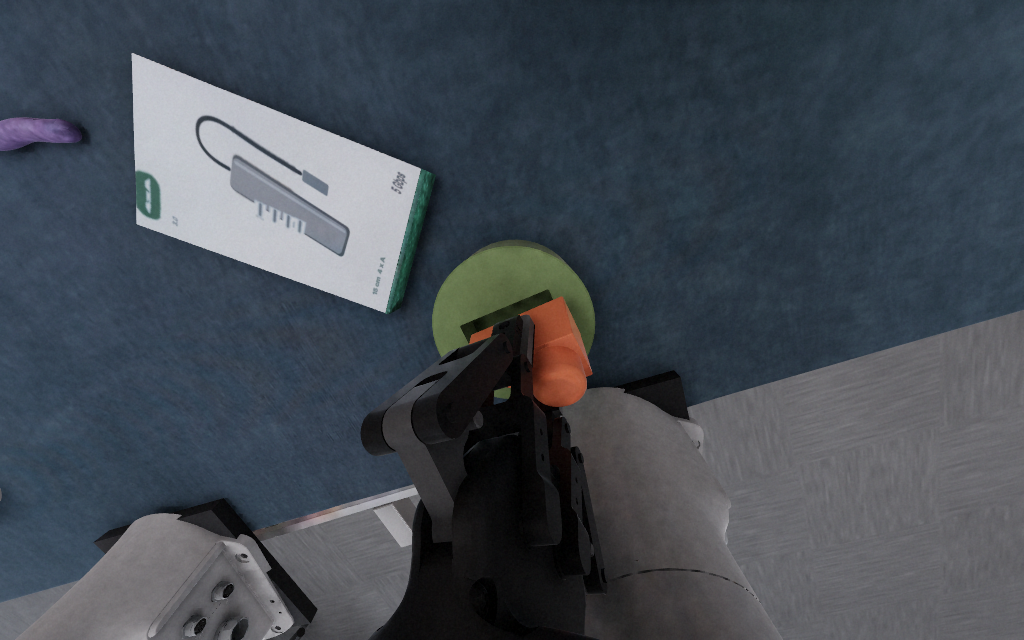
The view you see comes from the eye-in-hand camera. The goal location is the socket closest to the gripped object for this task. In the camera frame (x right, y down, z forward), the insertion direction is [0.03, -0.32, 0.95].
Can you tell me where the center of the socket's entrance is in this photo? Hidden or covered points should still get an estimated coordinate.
[512, 329]

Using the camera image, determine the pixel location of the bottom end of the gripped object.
[525, 334]

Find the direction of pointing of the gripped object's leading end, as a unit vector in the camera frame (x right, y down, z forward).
[0.01, -0.55, 0.84]

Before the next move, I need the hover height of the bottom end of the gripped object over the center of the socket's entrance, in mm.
14.2

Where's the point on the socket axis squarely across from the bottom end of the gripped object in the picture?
[512, 337]

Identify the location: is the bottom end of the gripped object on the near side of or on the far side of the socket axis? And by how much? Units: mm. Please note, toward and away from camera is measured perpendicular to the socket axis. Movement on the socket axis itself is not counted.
2.4 mm to the near side

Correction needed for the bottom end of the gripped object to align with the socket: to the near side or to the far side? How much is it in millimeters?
2.4 mm to the far side

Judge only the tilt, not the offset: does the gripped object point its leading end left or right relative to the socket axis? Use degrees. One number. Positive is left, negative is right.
2

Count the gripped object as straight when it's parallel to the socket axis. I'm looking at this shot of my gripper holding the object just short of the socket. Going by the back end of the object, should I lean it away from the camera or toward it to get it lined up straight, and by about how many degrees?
Toward the camera, 14°

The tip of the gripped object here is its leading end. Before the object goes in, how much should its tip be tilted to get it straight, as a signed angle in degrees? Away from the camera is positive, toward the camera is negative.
+14°

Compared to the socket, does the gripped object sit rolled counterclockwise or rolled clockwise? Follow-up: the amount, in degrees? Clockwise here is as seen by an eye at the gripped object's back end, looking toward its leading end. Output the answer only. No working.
3° counterclockwise

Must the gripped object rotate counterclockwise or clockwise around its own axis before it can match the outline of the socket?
clockwise
